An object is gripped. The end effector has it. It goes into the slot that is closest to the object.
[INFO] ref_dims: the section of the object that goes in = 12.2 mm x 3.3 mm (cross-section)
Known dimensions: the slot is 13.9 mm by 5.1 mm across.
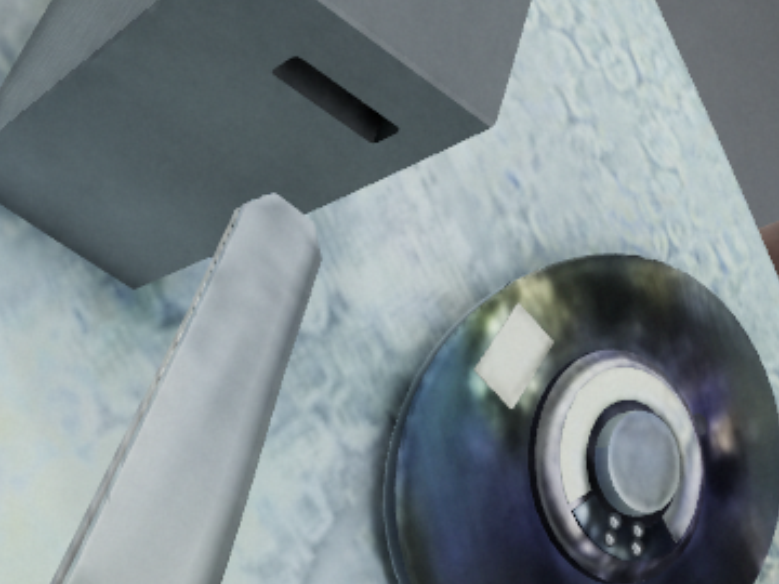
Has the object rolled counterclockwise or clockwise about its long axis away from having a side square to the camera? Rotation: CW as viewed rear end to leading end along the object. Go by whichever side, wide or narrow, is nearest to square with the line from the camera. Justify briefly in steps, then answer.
Across its leading end, its midline runs from [257, 189] to [316, 235]
Square to the camera, that would run from [250, 198] to [324, 226]
So it's rolled about 26° clockwise
Final answer: Clockwise
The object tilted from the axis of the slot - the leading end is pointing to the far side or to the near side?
Far side
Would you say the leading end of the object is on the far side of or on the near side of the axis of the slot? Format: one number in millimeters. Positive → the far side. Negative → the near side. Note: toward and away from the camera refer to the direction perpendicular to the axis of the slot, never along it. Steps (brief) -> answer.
Leading end at [287, 212], slot at [335, 101]
Gap along the axis ≈ 14.9 mm
Pushed straight in, it lands at [336, 92]
Its miss has a component of 8.5 px to the near side
Scale that way ≈ 5.48 px/mm
Offset = 8.5 / 5.48 = 1.6 mm
Final answer: -1.6
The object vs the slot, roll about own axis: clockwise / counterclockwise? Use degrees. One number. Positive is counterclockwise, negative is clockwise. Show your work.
Across its leading end, its midline runs from [257, 189] to [316, 235]
Matched to the slot, that would run from [257, 190] to [317, 234]
So it's rolled about 1° clockwise
Final answer: -1
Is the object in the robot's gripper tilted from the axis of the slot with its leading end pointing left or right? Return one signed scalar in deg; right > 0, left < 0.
-1
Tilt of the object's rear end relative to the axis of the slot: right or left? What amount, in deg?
Right, 1°
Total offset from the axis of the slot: 1.6 mm
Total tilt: 12°
